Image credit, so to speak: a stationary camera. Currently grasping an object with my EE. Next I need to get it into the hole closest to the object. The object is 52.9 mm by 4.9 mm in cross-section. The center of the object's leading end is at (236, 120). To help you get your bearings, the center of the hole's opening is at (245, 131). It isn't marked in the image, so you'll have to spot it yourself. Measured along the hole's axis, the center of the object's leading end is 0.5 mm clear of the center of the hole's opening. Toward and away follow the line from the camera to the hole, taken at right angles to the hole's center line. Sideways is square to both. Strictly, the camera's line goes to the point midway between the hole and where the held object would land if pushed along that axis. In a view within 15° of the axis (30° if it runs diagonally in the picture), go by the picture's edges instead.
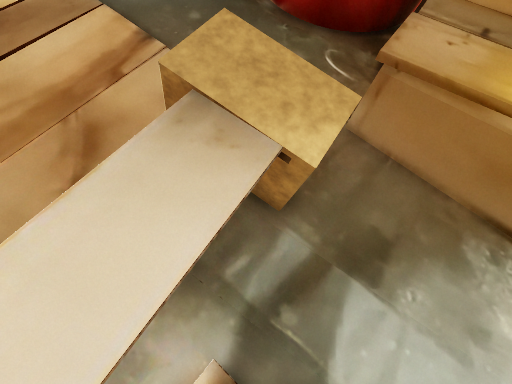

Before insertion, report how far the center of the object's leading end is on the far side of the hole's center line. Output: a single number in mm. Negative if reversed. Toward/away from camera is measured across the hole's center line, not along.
-2.5

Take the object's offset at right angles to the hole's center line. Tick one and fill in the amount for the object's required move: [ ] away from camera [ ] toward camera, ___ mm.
Away from camera, 2.5 mm

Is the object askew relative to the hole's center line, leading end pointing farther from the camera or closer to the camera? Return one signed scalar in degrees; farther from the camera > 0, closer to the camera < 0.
8

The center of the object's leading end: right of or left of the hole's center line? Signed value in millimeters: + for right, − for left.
-6.7

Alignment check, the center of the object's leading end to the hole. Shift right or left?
right

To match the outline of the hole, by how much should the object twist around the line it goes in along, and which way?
Clockwise, 2°.

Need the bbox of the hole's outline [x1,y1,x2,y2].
[202, 97, 291, 163]

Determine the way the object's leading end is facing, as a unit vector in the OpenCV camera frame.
[0.49, -0.68, 0.54]

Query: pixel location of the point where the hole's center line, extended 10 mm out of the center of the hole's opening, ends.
(234, 144)

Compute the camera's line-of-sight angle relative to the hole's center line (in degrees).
57

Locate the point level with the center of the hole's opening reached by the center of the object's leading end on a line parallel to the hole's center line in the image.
(237, 119)

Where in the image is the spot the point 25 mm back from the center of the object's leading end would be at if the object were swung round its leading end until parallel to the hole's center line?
(205, 154)

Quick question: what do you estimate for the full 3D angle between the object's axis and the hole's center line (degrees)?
8
